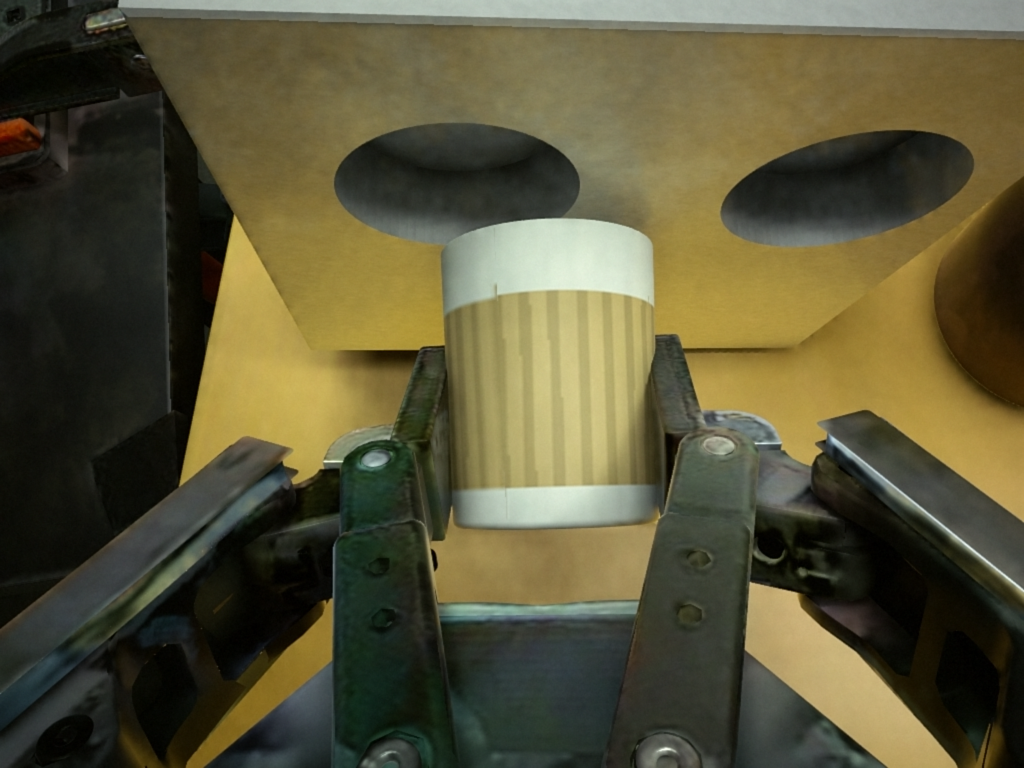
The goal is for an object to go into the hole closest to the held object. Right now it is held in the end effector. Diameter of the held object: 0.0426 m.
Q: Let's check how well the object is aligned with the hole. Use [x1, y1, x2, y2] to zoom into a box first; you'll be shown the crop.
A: [150, 20, 750, 620]
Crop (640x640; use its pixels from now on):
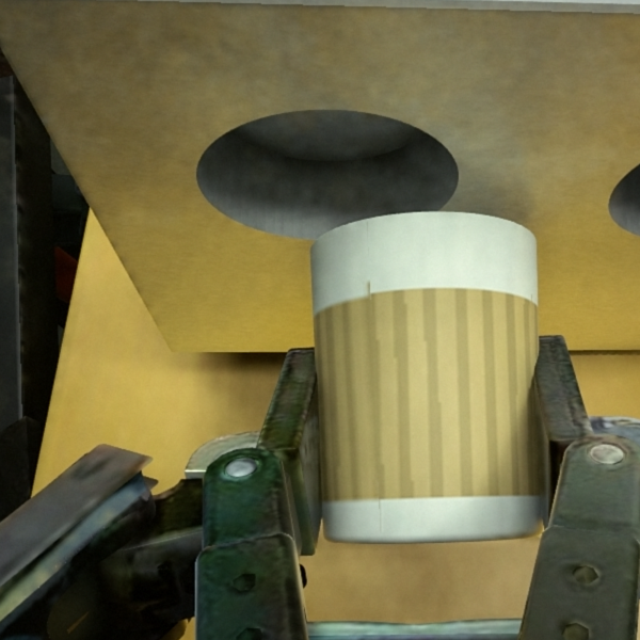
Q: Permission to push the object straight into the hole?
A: Not yet. Tilt the object's rear end 7° toward the camera, pivoting on its leading end. Move the object 16 mm left and 19 mm toward the camera. Then guide it straight in.
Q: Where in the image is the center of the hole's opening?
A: (328, 184)
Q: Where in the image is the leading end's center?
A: (422, 250)
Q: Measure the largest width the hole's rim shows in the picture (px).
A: 262 px
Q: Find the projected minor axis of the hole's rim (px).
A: 130 px
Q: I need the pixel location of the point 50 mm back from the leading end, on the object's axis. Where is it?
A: (432, 516)
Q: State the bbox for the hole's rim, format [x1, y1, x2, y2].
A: [196, 109, 458, 240]
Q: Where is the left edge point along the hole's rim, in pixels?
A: (199, 188)
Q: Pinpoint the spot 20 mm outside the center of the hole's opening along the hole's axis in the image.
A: (330, 294)
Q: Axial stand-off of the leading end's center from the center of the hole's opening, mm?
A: 4 mm
